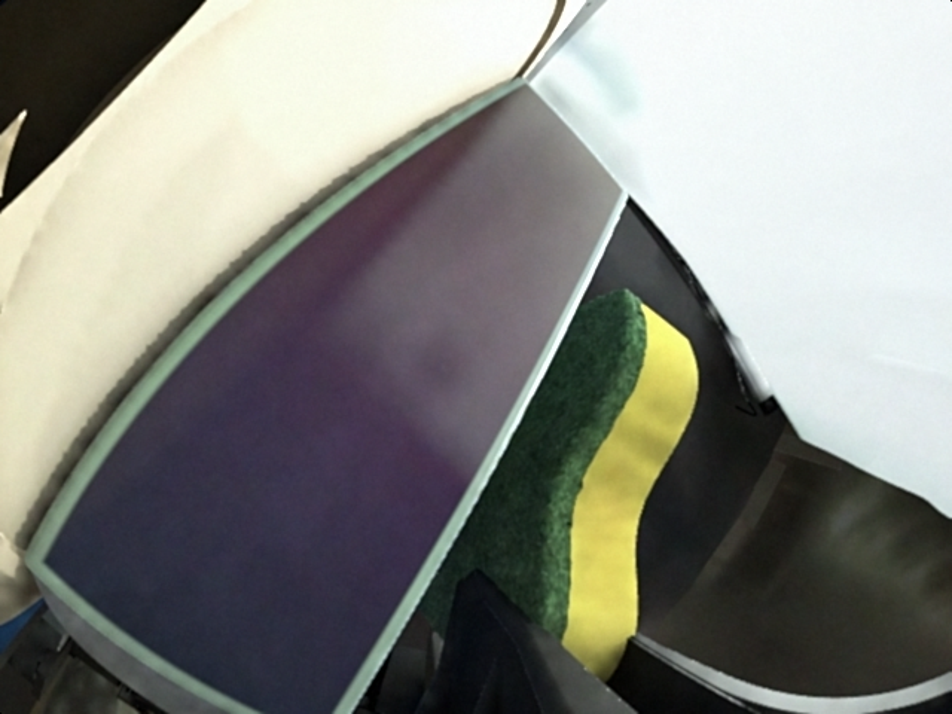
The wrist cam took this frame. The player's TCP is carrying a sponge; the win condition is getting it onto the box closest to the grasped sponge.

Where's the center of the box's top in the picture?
(446, 405)
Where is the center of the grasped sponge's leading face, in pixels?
(501, 471)
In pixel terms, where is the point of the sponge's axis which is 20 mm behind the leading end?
(558, 493)
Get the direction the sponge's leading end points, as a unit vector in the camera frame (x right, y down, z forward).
[-0.85, -0.44, -0.28]
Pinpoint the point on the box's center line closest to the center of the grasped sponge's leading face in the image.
(541, 485)
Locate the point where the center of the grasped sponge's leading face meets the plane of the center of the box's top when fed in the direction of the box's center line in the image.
(418, 402)
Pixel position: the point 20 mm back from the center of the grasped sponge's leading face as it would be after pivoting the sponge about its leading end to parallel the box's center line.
(547, 507)
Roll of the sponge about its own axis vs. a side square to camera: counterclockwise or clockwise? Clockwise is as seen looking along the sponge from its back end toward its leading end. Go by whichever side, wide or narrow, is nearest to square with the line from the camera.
clockwise
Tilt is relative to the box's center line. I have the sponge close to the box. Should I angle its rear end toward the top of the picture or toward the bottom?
Bottom
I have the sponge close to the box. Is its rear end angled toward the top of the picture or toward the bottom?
Top
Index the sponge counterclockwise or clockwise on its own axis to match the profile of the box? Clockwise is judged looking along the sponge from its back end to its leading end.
clockwise
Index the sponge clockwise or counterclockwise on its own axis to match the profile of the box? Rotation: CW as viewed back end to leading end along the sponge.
clockwise
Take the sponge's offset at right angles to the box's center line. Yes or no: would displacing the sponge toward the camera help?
Yes
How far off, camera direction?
18.8 mm too far from the camera.
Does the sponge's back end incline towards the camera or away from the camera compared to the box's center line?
towards
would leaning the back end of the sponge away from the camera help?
yes
